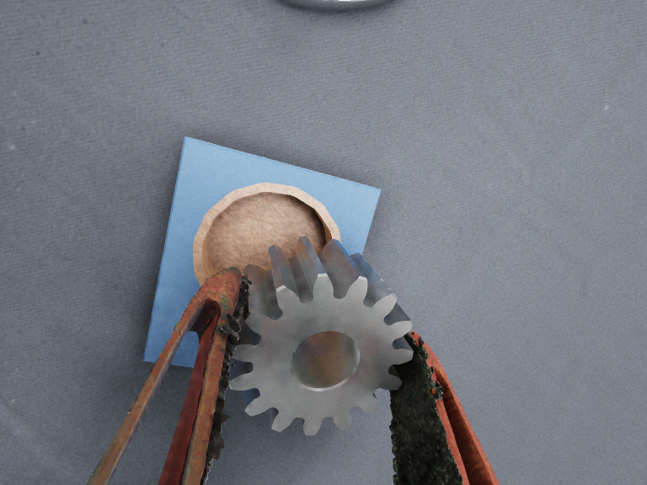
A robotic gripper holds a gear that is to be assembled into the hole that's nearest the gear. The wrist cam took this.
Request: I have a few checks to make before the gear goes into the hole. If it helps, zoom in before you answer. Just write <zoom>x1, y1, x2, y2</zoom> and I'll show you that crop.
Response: <zoom>150, 130, 460, 440</zoom>
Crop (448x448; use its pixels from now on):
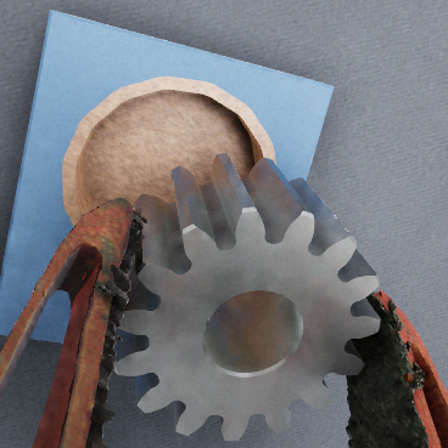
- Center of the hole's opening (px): (173, 184)
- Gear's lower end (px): (227, 254)
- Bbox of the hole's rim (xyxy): [75, 89, 265, 271]
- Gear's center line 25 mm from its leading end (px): (253, 334)
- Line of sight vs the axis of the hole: 16 deg
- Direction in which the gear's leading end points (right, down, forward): [-0.20, -0.33, 0.92]
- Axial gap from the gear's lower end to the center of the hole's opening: 20 mm
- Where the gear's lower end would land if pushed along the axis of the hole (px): (216, 219)
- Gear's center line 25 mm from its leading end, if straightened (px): (248, 320)
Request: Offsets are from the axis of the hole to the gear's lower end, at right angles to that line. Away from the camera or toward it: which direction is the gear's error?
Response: Away from the camera.
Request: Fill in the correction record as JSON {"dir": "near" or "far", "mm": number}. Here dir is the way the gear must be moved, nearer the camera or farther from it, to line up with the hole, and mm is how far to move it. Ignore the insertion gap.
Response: {"dir": "near", "mm": 11}
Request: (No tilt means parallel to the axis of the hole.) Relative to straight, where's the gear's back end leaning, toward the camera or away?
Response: It's leaning away from the camera.
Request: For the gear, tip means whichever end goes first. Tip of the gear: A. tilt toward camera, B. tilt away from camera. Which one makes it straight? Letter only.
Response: B
